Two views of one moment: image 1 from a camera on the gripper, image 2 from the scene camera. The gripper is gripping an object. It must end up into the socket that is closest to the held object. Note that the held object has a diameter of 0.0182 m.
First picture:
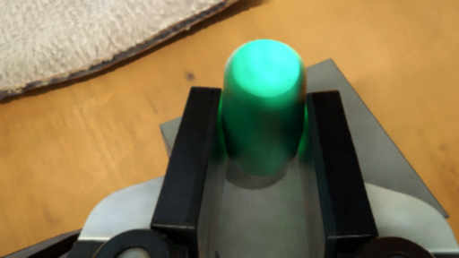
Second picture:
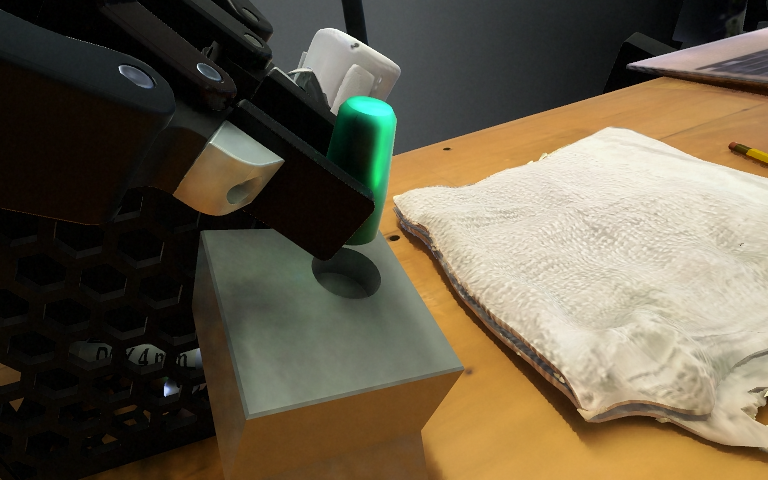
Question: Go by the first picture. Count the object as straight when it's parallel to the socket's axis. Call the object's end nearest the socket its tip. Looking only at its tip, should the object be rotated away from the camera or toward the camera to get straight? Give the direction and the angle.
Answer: Toward the camera, 6°

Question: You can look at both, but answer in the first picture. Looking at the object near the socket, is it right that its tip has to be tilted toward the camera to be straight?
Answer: Yes
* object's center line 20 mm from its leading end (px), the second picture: (360, 161)
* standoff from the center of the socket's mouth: 17.3 mm
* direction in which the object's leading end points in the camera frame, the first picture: [0.01, 0.40, 0.92]
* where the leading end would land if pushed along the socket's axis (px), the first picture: (256, 169)
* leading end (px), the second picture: (346, 225)

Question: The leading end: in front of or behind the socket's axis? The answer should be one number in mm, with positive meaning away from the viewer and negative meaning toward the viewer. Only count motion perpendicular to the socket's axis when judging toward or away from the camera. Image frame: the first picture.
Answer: -4.7
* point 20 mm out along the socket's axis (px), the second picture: (366, 220)
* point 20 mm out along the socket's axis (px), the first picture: (257, 117)
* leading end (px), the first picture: (261, 140)
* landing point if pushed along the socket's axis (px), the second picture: (330, 269)
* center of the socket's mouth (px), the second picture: (346, 271)
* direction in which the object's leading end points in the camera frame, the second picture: [-0.22, 0.78, 0.58]

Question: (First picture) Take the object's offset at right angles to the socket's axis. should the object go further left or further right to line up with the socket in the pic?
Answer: further left
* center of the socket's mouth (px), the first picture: (252, 153)

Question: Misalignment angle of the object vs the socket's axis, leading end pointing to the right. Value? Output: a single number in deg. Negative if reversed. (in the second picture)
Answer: 6

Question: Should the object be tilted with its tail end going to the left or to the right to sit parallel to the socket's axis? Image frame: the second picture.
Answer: right
